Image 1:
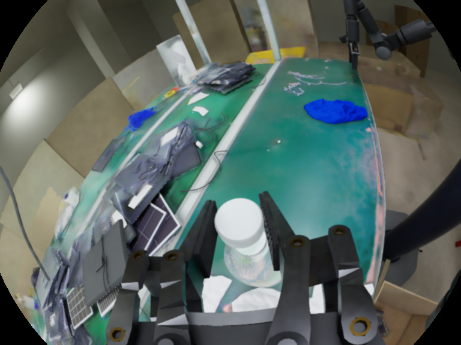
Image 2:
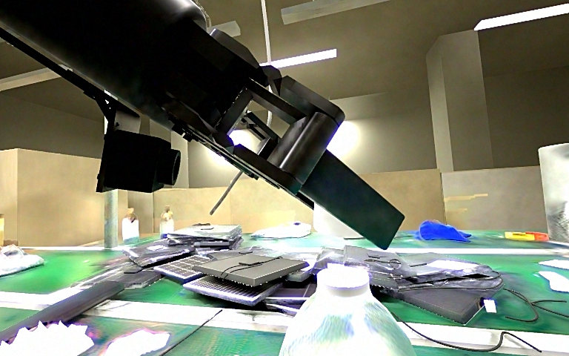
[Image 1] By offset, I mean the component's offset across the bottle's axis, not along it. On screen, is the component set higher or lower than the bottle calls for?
higher
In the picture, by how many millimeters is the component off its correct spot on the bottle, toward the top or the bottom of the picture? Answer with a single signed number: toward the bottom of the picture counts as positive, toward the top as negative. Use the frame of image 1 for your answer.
-3.0 mm
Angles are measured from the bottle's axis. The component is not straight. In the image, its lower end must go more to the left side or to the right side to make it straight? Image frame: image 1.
right
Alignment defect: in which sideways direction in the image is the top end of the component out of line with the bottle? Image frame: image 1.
Right
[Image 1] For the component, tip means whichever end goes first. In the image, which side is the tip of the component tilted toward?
Left
